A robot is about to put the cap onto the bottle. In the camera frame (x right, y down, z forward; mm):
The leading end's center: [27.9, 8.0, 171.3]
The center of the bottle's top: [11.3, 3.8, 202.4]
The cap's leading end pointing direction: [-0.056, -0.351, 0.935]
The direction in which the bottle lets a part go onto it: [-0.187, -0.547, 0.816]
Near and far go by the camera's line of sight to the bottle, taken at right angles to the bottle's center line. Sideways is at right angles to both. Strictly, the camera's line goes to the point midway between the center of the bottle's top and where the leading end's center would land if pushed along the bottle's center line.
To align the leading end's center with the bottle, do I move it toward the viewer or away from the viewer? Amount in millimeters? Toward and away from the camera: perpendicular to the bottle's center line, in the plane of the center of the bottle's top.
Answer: 8 mm away
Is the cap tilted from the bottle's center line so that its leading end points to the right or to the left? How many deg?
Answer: 1° right
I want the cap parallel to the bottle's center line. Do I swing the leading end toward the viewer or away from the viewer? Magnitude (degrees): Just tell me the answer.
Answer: 15° toward
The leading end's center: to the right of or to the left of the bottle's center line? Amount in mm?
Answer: 16 mm right
